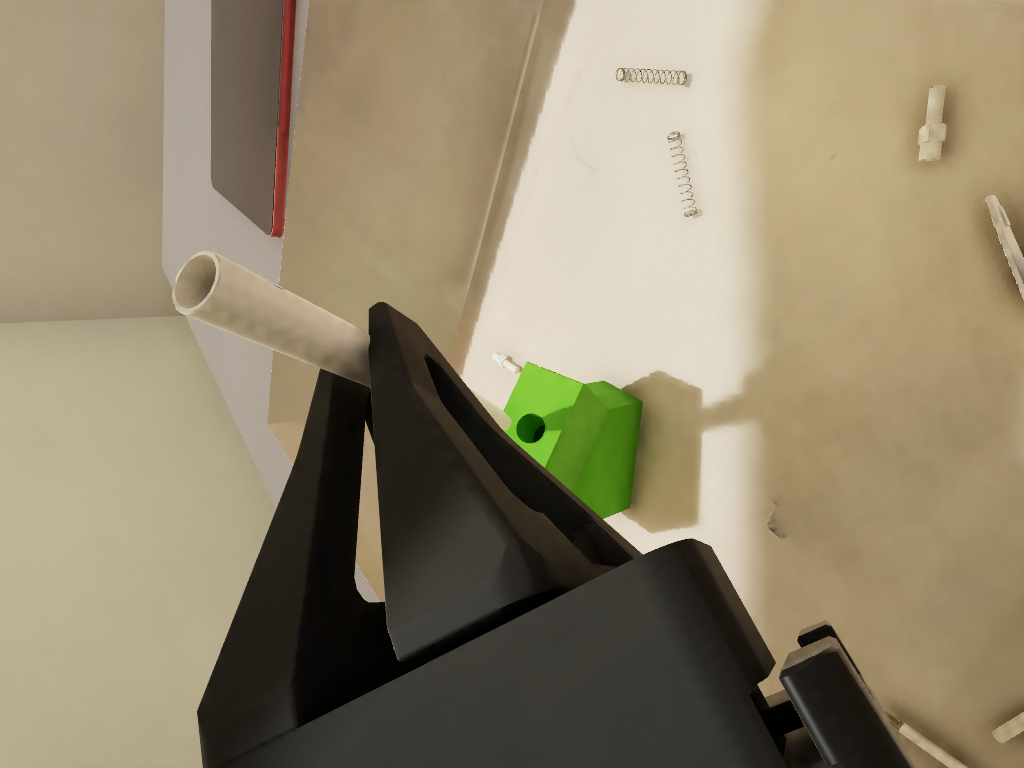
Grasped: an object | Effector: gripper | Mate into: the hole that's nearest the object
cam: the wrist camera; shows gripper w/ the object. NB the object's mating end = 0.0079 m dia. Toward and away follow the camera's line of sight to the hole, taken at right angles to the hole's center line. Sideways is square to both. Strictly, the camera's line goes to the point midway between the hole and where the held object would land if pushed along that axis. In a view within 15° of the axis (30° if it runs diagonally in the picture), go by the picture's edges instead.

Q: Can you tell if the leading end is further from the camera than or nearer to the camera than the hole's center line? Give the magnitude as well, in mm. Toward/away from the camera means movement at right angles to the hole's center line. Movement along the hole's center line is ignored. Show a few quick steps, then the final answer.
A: Leading end at [505, 423], hole at [530, 428]
Gap along the axis ≈ 9.8 mm
Pushed straight in, it lands at [516, 429]
Its miss has a component of 11.2 px further from the camera
Scale that way ≈ 2.9 px/mm
Offset = 11.2 / 2.9 = 3.9 mm
Final answer: 3.9 mm further
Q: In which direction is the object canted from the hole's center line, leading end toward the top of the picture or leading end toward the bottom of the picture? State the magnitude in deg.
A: 2 degrees up
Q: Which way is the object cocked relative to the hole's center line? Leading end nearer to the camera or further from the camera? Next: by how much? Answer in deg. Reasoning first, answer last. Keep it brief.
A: If it were straight, the object would be seen about 26° from end-on
It's seen about 28° from end-on
Its tail end leans 28 - 26 = 2° further from the camera, so its leading end points nearer to the camera
Final answer: 2 degrees nearer
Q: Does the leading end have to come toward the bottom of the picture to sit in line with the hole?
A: no
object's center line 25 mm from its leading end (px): [464, 404]
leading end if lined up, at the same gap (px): [519, 421]
